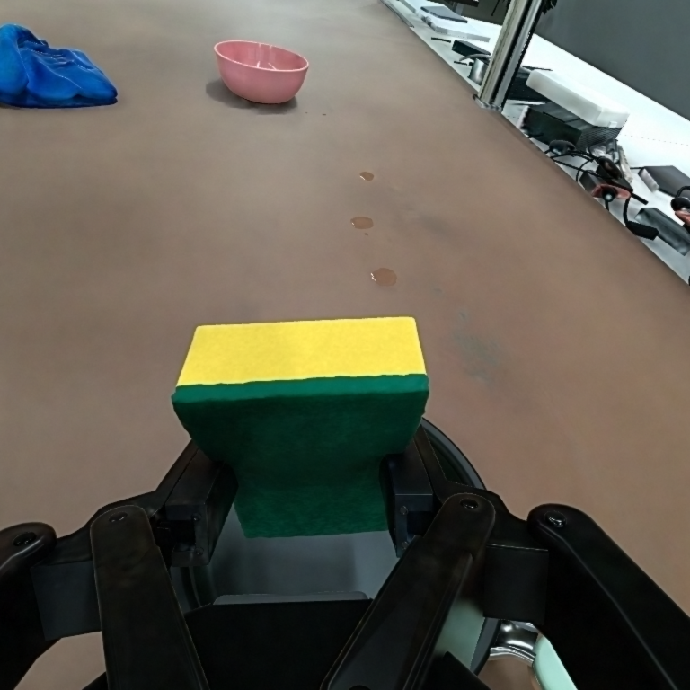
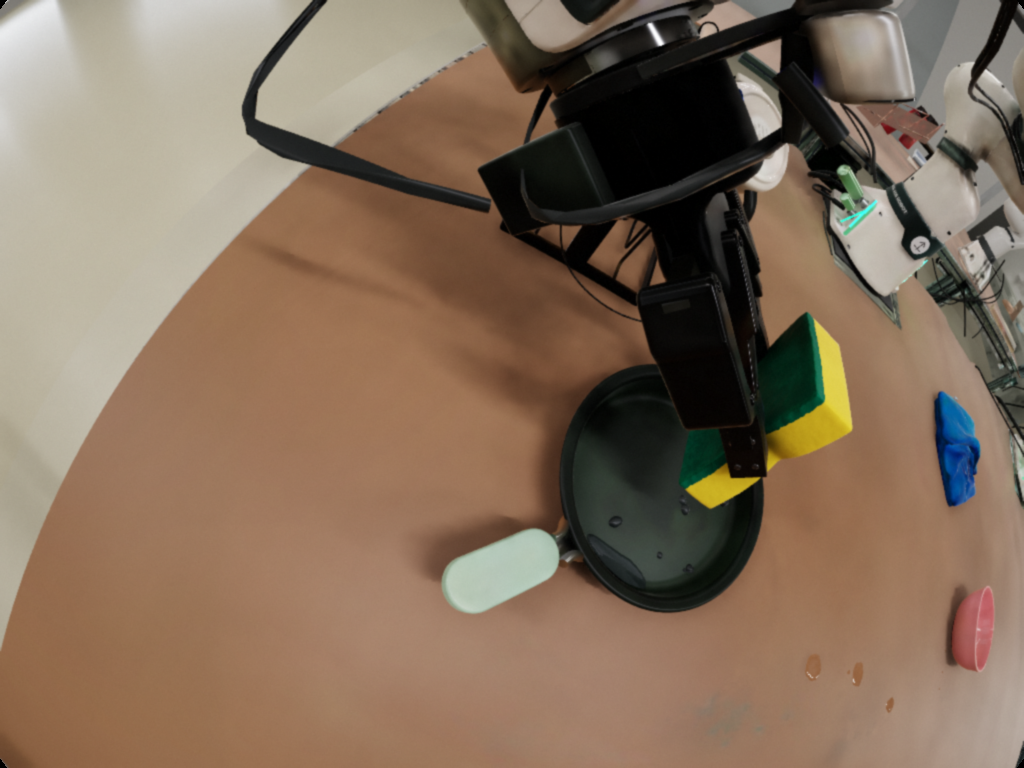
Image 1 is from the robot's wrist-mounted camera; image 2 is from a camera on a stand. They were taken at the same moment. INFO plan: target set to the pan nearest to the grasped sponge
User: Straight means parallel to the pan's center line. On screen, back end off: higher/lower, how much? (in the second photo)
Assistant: Higher, 9.2°

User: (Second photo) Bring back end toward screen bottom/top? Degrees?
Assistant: Toward screen bottom, 9.2°

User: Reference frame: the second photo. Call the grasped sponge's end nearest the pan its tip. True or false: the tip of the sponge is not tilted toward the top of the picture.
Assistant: True

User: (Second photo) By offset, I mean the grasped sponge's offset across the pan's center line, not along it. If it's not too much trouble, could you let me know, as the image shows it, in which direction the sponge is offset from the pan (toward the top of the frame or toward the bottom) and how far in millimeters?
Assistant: Toward the top of the frame, 15 mm

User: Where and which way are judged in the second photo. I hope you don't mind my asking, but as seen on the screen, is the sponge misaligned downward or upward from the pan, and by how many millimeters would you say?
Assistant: Upward, 15 mm

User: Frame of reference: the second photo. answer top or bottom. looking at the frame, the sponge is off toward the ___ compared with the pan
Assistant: top

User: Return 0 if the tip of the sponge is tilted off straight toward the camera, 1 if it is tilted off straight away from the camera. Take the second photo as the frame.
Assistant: 0

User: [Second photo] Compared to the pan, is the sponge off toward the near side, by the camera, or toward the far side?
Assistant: Toward the far side, 12 mm.
